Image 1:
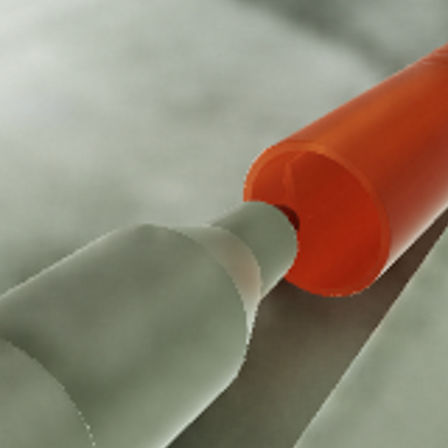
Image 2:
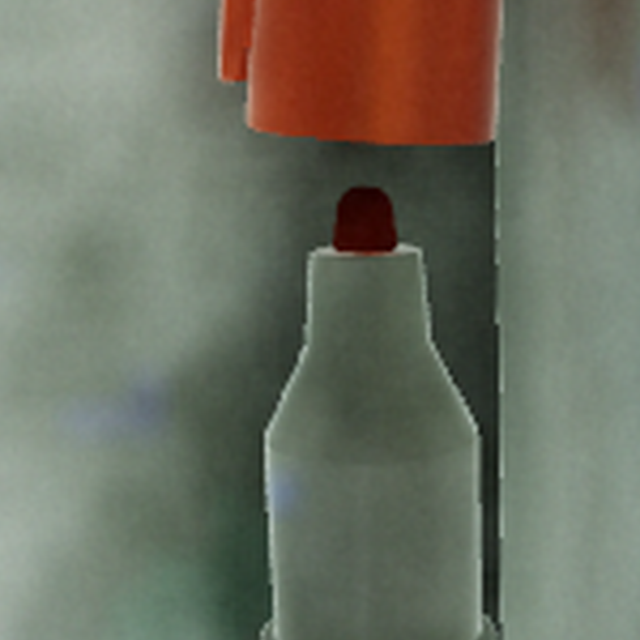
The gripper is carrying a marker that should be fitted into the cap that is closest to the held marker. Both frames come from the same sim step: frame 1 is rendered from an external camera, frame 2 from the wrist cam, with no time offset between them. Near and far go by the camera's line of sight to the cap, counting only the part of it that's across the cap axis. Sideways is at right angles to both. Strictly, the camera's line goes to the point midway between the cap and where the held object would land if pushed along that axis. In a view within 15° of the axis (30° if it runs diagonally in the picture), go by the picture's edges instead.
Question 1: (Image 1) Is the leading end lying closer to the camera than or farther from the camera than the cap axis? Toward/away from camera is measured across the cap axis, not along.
closer

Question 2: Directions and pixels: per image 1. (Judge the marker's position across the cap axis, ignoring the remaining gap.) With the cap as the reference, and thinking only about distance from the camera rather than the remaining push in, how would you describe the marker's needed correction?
Further from the camera

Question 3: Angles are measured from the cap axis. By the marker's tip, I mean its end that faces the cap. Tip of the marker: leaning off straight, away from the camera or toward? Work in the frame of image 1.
Away
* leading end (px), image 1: (288, 217)
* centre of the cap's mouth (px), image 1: (314, 220)
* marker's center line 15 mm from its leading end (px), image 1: (170, 307)
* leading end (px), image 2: (364, 186)
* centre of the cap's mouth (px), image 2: (370, 130)
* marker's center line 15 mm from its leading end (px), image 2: (370, 419)
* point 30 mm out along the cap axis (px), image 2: (348, 564)
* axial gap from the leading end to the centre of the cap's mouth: 3.3 mm
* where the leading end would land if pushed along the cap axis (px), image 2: (366, 133)
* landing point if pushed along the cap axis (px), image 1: (311, 200)
